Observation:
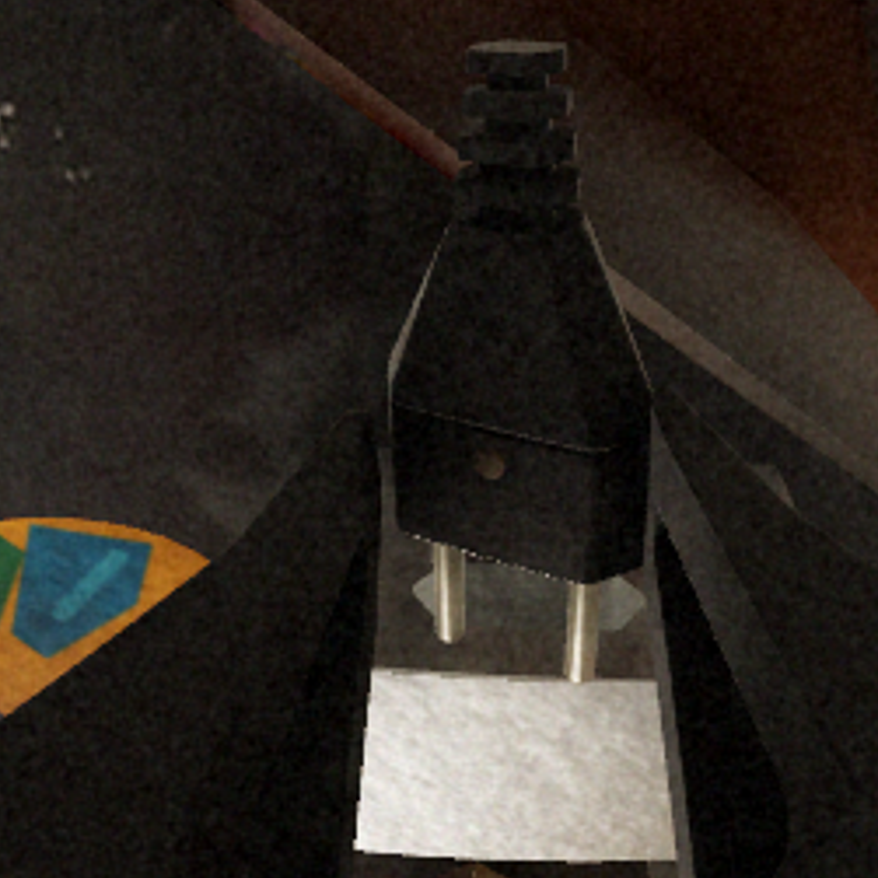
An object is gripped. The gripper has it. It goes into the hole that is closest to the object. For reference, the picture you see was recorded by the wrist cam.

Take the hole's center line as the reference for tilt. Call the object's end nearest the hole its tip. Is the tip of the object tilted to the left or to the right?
The tip is tilted to the right.
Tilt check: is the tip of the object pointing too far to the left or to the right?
right
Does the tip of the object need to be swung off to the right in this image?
No.
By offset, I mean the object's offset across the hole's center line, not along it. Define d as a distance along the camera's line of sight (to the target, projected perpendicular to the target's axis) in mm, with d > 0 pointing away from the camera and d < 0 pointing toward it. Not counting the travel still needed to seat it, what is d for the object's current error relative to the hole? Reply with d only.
-18.2
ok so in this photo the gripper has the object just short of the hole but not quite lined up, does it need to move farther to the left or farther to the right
farther to the right
